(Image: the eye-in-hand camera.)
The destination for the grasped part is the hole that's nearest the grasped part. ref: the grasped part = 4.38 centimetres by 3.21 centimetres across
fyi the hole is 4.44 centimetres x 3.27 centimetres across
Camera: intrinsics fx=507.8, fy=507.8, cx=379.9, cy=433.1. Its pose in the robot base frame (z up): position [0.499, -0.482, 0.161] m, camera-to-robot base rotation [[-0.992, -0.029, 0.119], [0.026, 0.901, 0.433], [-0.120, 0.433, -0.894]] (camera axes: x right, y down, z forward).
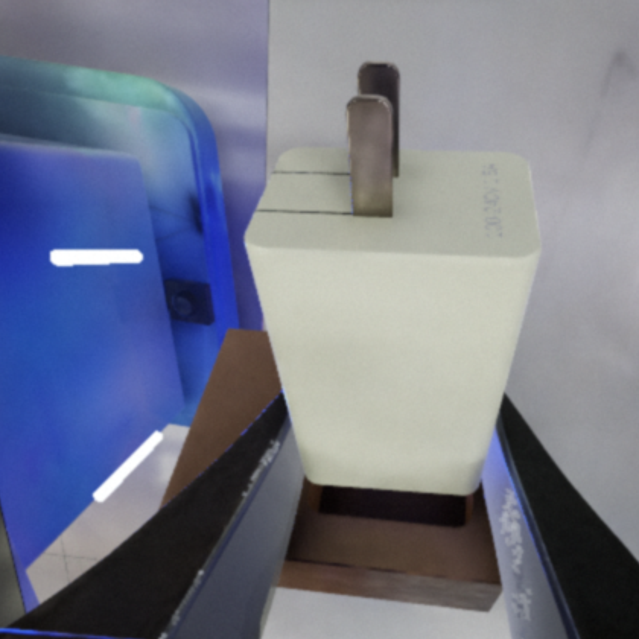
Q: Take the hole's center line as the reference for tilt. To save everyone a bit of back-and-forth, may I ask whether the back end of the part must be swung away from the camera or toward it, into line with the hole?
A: Toward
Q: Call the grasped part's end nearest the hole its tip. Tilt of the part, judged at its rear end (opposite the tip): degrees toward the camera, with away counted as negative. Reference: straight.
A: -5°
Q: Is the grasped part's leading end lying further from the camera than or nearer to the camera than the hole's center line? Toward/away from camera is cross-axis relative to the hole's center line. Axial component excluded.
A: further
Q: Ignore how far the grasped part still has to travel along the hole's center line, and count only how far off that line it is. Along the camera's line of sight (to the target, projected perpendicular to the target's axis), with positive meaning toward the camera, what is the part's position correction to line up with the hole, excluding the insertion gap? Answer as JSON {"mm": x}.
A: {"mm": 2.1}
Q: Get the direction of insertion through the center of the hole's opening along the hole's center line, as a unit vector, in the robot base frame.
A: [0.06, 0.85, -0.53]
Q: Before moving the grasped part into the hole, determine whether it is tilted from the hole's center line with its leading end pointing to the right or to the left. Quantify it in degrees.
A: 0°
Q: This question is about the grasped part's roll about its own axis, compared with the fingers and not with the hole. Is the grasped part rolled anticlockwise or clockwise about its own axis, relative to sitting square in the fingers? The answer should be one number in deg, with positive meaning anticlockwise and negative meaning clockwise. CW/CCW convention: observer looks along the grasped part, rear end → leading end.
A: -1
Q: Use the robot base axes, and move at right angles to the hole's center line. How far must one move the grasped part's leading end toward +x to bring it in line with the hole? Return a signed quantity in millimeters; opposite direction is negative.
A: 0.2
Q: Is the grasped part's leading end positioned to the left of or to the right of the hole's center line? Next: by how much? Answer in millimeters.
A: right, 0.4 mm
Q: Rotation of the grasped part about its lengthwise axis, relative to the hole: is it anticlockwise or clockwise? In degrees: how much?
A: anticlockwise, 2°
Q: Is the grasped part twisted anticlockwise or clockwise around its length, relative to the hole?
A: anticlockwise
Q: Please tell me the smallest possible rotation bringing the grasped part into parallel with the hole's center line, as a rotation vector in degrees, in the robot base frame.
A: [-5, 0, 0]
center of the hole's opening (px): [393, 465]
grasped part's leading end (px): [394, 437]
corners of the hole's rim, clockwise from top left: [326, 411], [474, 424], [471, 529], [304, 511]
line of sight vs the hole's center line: 28°
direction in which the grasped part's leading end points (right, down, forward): [0.02, 0.60, 0.80]
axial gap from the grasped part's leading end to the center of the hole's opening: 11.6 mm
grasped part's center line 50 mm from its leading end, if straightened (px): [394, 292]
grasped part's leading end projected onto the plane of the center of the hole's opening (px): [395, 459]
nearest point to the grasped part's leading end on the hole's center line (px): [393, 444]
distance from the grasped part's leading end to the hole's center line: 2.1 mm
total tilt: 5°
